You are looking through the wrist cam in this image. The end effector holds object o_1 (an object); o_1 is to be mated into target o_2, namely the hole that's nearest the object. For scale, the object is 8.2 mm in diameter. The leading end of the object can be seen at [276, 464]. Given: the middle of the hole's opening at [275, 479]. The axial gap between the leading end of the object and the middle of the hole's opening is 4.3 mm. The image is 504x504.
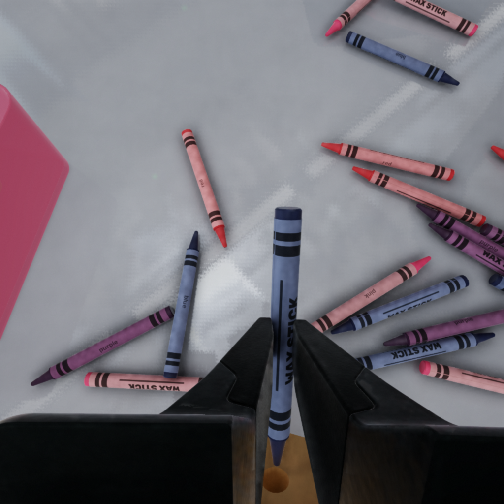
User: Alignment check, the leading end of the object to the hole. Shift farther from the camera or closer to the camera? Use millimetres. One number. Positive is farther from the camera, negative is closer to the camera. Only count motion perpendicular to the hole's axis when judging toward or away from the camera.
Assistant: -2.4

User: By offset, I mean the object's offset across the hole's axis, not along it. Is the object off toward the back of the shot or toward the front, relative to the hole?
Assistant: Toward the back

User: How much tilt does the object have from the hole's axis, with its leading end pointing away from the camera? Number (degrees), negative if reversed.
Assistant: -0.2

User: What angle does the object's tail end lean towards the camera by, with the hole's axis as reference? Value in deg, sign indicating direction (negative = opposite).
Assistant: -0.2
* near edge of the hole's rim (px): [274, 492]
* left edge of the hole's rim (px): [260, 477]
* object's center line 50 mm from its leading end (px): [282, 339]
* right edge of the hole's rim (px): [289, 481]
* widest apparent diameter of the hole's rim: 29 px
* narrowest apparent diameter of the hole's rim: 25 px
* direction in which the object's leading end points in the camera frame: [-0.02, 0.97, 0.25]
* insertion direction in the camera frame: [-0.02, 0.97, 0.25]
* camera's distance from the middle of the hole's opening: 14.5 cm
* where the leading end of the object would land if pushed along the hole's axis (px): [276, 473]
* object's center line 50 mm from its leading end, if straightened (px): [282, 340]
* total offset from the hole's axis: 2.5 mm
